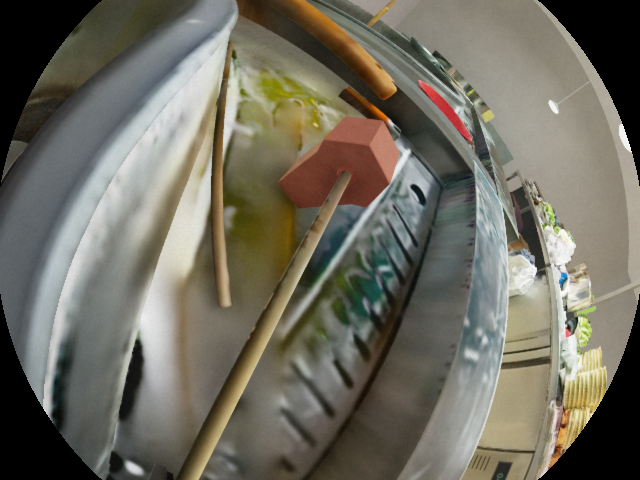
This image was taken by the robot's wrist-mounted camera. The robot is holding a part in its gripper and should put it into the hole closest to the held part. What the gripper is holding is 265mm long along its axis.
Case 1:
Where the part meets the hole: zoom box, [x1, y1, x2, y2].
[320, 120, 420, 220]
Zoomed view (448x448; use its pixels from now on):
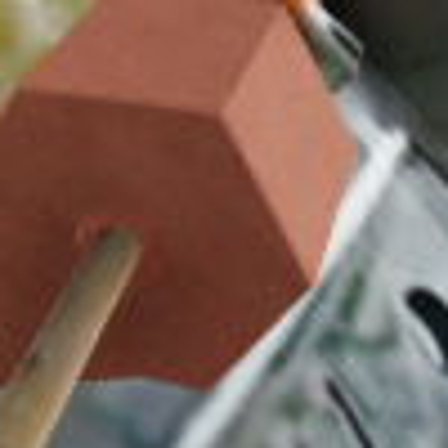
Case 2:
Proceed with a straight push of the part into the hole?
Yes. It's lined up and straight, so push it straight in.
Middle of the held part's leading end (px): [121, 240]
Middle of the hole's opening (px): [120, 249]
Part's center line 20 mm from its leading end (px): [49, 370]
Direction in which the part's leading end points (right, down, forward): [0.38, -0.75, 0.54]
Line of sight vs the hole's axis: 39°
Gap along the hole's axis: 0.5 mm
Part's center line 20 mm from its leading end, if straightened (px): [46, 366]
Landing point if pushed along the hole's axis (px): [122, 237]
